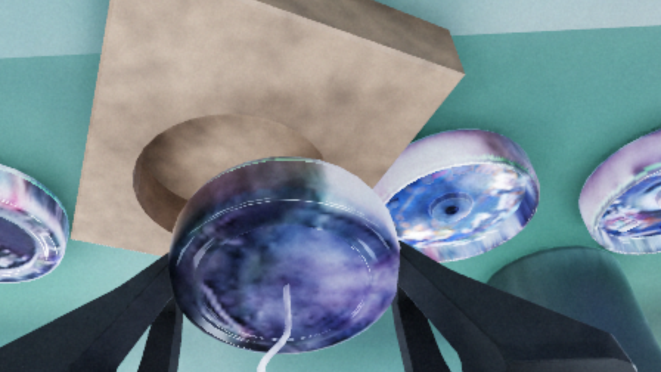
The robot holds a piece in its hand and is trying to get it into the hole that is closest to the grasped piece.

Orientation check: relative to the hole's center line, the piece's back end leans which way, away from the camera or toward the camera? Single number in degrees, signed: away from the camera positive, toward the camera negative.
-11

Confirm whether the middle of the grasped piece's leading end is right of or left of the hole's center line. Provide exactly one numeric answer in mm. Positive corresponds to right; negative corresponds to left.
16

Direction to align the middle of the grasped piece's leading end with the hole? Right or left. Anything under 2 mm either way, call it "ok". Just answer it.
Left

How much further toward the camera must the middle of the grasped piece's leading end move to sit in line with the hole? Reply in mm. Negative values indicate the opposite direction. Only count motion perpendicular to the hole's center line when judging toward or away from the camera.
-12

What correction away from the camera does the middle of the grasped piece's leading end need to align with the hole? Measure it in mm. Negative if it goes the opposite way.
12

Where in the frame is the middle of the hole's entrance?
(232, 190)

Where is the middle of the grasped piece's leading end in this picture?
(283, 244)

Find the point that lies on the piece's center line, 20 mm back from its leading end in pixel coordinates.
(285, 295)

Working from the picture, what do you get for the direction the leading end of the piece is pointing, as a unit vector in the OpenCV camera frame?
[0.00, -0.69, 0.73]

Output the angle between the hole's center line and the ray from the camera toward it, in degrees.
48

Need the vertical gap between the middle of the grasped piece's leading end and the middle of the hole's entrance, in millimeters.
32

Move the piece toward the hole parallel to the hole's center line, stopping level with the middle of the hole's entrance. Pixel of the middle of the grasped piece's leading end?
(279, 166)

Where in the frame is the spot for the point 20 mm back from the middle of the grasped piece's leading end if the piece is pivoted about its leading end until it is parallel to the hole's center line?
(285, 303)
